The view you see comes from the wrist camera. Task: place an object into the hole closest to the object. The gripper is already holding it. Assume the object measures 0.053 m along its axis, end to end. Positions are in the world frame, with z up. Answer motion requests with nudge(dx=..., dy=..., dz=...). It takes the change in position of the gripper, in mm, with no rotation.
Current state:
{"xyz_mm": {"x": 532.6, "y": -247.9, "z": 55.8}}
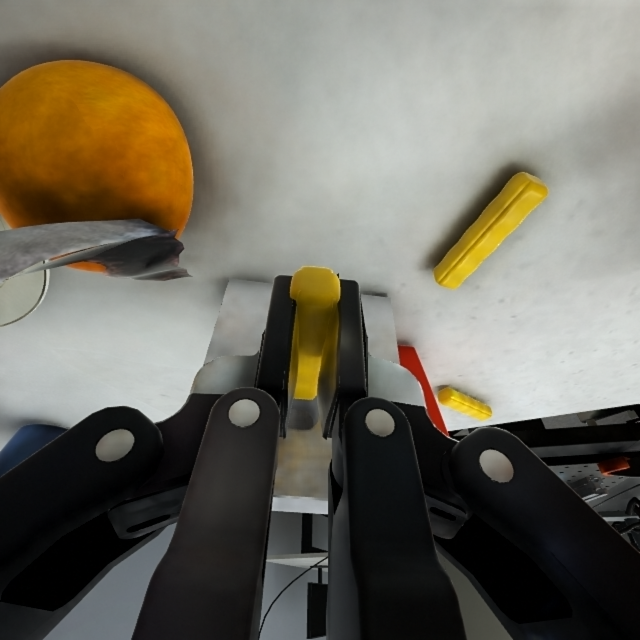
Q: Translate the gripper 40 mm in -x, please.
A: nudge(dx=-40.0, dy=0.0, dz=0.0)
